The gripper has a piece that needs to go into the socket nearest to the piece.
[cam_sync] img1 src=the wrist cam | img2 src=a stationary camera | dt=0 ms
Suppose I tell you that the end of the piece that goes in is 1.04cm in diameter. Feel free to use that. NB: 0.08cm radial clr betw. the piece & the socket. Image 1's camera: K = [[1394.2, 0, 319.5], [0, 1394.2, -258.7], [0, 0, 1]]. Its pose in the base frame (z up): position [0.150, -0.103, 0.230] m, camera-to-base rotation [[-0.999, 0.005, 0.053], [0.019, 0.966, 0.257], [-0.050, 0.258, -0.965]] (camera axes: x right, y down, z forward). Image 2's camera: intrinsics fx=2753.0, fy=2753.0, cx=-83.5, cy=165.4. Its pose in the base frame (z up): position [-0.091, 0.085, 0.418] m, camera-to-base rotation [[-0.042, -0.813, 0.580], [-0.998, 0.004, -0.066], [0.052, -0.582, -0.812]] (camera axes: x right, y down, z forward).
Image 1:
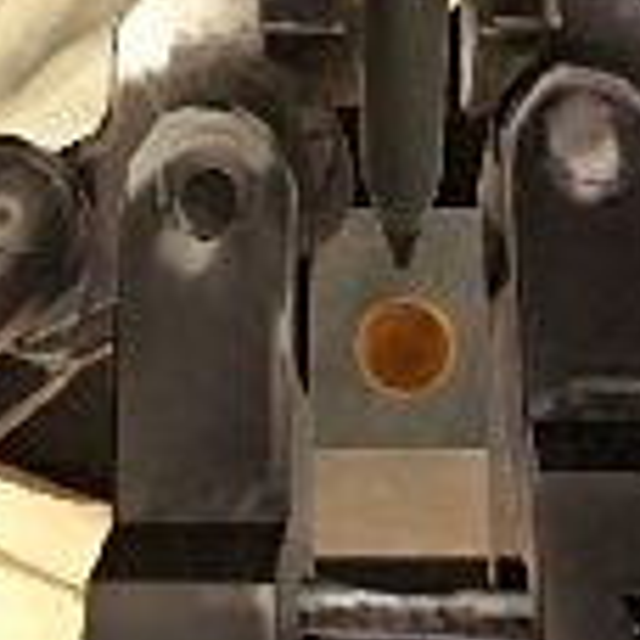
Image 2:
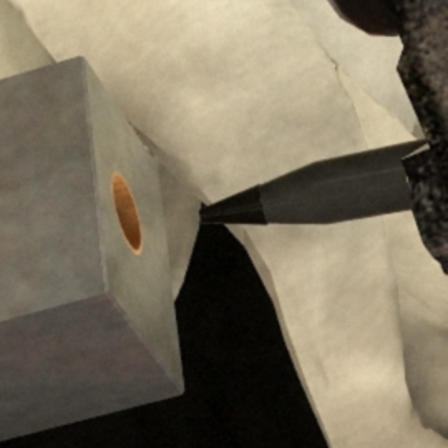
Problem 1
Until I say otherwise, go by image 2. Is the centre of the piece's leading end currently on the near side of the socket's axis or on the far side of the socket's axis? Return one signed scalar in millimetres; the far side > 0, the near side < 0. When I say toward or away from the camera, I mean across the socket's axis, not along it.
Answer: +5.7
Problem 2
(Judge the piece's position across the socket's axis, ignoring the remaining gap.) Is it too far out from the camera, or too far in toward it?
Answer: Too far out from the camera, 5.7 mm.
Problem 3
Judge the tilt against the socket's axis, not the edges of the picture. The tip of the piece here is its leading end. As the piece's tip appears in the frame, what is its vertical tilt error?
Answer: Tip tilted up
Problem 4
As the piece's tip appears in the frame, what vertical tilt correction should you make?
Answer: Tip tilted down
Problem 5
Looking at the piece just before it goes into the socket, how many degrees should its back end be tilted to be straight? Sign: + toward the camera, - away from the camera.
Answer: +7°
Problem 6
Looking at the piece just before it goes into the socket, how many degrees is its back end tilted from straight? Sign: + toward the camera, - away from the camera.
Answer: -7°
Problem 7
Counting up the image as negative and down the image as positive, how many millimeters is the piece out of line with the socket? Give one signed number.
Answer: +3.6 mm
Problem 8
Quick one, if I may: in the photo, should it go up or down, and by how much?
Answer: Up, 3.6 mm
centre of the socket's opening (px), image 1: [405, 346]
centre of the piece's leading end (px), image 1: [402, 263]
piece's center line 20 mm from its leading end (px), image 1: [402, 164]
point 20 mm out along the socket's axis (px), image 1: [405, 273]
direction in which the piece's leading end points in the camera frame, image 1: [0.04, 0.83, 0.56]
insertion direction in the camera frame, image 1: [0.04, 0.74, 0.67]
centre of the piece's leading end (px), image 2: [200, 216]
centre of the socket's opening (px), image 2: [127, 212]
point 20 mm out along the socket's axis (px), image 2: [249, 178]
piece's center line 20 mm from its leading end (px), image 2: [327, 191]
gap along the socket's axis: 9.7 mm
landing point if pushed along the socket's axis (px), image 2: [141, 232]
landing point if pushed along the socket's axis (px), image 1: [402, 297]
